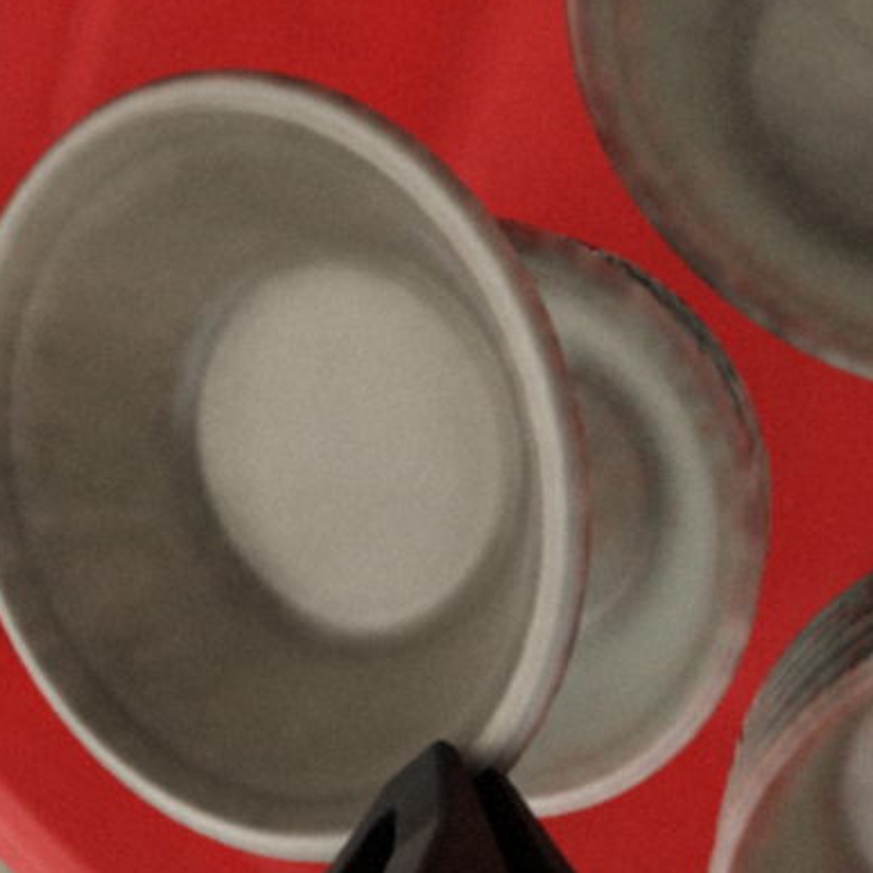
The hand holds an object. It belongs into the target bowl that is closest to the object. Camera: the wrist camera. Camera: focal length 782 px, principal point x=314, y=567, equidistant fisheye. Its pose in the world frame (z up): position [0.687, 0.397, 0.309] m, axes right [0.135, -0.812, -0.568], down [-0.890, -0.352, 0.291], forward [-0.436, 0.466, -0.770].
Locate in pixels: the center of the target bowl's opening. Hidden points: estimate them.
x=429, y=543
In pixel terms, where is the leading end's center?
x=336, y=447
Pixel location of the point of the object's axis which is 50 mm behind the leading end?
x=185, y=492
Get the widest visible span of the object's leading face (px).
377 px
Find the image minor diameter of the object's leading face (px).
314 px
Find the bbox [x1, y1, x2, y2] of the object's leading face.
[195, 256, 515, 627]
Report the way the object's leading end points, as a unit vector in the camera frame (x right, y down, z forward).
[0.57, -0.28, 0.78]
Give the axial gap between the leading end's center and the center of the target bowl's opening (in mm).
4 mm
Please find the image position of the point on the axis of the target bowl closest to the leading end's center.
x=421, y=548
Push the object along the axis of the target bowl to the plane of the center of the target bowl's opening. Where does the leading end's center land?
x=345, y=444
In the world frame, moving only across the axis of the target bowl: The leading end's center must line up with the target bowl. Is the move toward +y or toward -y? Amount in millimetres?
-y, 26 mm
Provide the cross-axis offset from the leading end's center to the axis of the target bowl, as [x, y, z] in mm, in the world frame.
[-15.9, -25.8, 0.0]
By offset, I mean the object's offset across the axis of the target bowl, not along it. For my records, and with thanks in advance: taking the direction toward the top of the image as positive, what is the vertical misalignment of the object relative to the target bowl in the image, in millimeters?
+29 mm
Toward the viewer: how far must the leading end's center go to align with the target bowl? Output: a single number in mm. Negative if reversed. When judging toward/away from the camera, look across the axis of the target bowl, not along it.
+10
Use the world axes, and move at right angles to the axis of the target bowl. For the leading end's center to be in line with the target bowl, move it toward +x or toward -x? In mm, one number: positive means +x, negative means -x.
-16
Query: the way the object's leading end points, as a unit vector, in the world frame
[-0.01, 0.00, -1.00]
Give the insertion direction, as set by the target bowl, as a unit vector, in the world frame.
[0.00, 0.00, -1.00]
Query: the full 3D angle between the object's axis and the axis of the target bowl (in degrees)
1 deg
